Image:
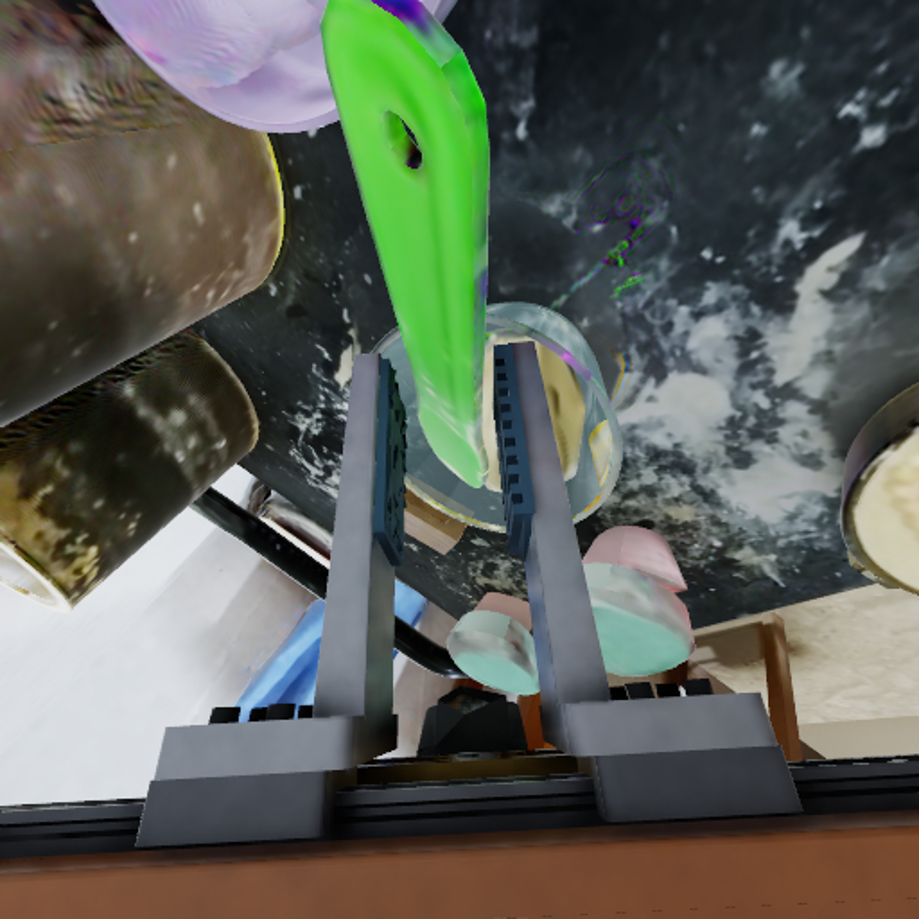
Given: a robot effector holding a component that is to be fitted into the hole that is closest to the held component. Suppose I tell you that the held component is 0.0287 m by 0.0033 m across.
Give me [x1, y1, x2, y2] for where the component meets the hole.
[340, 270, 630, 560]
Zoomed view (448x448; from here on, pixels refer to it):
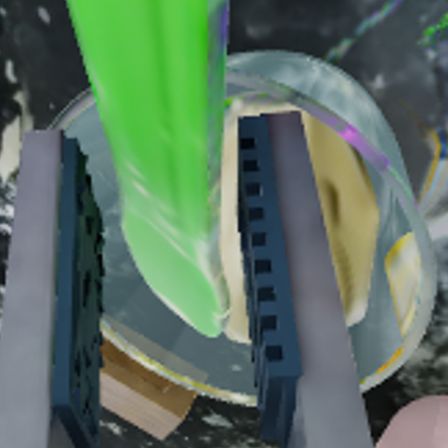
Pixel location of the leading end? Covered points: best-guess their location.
[181, 310]
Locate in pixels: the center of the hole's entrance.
[127, 356]
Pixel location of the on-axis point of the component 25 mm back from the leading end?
[177, 283]
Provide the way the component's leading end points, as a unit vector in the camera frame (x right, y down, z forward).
[0.03, 0.27, 0.96]
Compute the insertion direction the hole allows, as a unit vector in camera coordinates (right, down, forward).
[-0.14, 0.30, 0.94]
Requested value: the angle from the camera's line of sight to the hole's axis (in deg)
13.0
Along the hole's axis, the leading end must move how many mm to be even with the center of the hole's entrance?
Can't tell exactly when looking along the axis: probably 47 to 71 mm. A side view would help.
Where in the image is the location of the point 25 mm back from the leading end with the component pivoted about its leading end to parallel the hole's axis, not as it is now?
[196, 279]
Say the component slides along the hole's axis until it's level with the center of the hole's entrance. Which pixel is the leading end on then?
[160, 353]
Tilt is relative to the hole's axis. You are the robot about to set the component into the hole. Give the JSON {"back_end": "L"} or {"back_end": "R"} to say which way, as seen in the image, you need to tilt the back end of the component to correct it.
{"back_end": "R"}
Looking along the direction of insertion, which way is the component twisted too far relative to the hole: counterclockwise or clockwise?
clockwise
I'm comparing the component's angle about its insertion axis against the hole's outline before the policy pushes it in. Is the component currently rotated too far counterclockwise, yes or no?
No.
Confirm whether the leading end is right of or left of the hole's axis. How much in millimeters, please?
11 mm right
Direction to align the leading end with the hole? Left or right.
Left
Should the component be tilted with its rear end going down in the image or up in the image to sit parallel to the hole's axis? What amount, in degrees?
2.1° up
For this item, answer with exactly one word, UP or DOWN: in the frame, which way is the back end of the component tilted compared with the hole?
DOWN
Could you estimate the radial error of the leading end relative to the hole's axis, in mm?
11
